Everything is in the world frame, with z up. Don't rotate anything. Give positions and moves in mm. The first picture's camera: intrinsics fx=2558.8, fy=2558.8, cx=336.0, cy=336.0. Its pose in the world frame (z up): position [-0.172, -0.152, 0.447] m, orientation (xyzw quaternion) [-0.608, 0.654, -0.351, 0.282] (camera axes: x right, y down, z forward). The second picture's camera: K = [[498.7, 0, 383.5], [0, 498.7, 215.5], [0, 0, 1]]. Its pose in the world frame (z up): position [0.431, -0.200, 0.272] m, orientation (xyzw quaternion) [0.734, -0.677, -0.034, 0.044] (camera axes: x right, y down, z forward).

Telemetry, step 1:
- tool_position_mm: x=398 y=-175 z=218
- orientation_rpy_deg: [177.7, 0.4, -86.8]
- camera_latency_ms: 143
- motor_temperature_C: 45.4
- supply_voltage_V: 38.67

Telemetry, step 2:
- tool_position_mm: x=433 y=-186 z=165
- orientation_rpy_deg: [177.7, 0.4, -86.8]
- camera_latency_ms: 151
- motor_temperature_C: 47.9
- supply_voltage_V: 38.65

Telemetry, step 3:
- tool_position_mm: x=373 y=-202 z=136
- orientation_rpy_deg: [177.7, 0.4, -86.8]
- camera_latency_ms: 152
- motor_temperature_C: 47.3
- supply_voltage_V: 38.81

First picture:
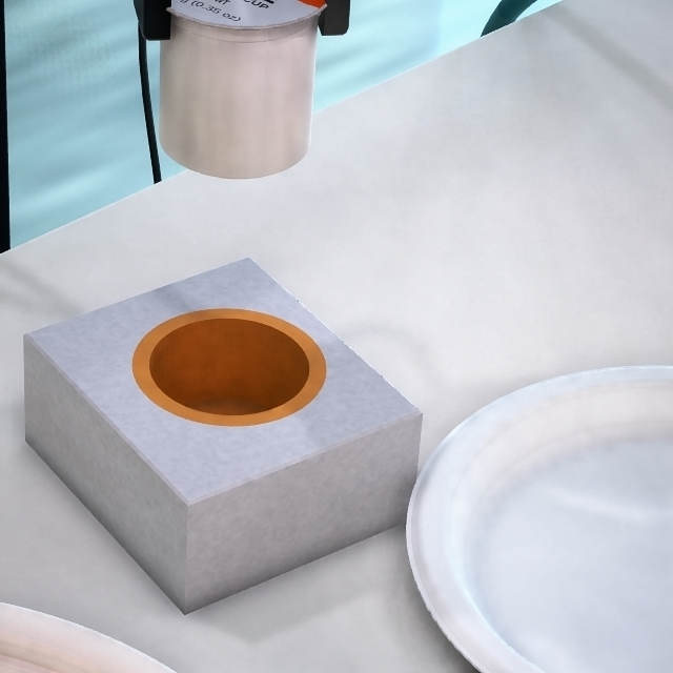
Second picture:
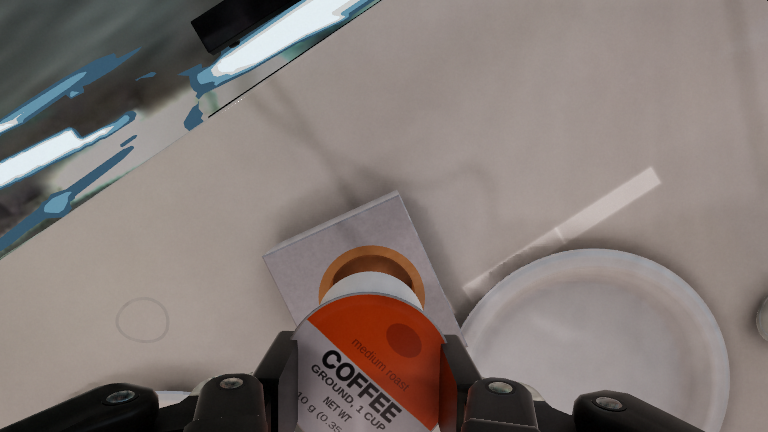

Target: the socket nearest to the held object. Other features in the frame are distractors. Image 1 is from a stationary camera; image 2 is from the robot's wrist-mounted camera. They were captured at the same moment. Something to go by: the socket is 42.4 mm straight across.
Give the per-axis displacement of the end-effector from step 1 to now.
x=-25 y=-27 z=-82

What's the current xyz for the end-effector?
x=373 y=-202 z=136

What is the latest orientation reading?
[177.7, 0.4, -86.8]
